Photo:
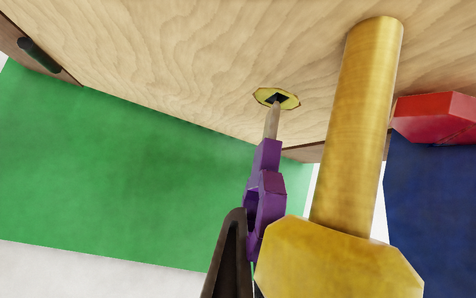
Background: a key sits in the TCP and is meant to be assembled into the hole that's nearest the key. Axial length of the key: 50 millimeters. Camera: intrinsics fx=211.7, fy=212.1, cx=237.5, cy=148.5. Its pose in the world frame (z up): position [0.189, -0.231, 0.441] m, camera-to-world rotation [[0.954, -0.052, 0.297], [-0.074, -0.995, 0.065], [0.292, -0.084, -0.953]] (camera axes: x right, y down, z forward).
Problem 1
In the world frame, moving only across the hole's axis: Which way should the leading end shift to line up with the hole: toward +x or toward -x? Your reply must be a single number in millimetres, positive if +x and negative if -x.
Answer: +3.0
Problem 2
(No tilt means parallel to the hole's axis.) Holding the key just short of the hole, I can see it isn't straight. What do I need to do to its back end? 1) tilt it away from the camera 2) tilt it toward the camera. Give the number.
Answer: 1
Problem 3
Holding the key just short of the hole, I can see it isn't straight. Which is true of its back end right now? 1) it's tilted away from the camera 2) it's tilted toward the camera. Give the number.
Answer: 2
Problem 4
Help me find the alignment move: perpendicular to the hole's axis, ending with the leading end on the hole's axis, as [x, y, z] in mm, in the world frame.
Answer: [3.0, -1.0, -7.8]
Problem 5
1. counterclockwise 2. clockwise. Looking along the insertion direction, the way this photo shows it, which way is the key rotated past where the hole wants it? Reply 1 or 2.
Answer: 1
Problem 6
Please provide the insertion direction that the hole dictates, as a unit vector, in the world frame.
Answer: [0.36, 0.93, 0.02]
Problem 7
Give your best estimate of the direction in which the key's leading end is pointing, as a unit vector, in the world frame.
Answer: [0.30, 0.95, -0.11]
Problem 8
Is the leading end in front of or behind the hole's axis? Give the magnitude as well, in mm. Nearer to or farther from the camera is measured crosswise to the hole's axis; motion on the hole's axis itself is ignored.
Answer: In front, 8.4 mm
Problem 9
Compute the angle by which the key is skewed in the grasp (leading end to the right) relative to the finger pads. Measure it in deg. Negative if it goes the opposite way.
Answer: 0
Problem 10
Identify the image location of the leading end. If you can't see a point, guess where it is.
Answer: x=274, y=105
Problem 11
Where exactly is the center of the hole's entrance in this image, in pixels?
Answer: x=276, y=99
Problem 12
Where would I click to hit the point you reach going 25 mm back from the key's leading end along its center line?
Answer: x=263, y=172
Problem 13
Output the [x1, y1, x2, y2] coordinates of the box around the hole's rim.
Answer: [266, 93, 288, 105]
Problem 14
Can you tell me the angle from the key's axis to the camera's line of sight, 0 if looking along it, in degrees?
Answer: 62 degrees
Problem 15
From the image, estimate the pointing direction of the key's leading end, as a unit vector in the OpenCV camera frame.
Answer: [0.19, -0.95, 0.26]
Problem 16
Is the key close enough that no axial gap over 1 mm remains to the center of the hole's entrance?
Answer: No
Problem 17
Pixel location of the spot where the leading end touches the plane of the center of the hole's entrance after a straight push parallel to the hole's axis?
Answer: x=278, y=90
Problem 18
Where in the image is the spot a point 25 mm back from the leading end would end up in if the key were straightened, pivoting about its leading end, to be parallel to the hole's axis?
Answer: x=256, y=171
